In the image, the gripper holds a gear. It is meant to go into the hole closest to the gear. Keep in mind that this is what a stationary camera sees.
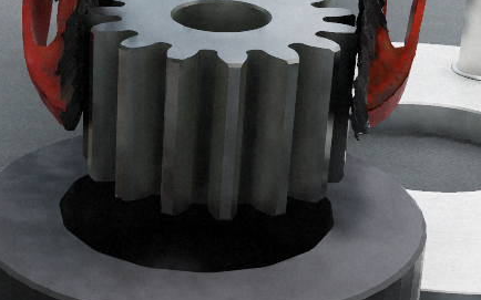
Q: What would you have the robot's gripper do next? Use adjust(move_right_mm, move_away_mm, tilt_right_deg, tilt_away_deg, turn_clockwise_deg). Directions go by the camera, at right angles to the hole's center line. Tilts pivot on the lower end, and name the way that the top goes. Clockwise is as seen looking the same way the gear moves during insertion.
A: adjust(-2.4, -9.8, -1, 1, 0)

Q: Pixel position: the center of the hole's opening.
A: x=195, y=208

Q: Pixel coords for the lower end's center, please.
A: x=212, y=162

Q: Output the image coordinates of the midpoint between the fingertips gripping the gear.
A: x=210, y=129

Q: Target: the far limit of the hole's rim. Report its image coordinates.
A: x=198, y=153

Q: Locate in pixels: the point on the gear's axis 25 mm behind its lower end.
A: x=221, y=16

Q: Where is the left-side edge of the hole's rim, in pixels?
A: x=59, y=202

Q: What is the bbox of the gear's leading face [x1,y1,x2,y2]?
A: [82, 112, 342, 220]

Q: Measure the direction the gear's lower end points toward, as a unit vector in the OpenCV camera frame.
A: [0.00, 0.89, 0.46]

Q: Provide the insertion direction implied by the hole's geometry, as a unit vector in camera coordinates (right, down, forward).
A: [0.02, 0.89, 0.45]

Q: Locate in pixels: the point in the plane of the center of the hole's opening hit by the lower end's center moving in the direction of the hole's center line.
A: x=211, y=182

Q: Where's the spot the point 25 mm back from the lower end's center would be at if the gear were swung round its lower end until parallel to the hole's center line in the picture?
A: x=218, y=15
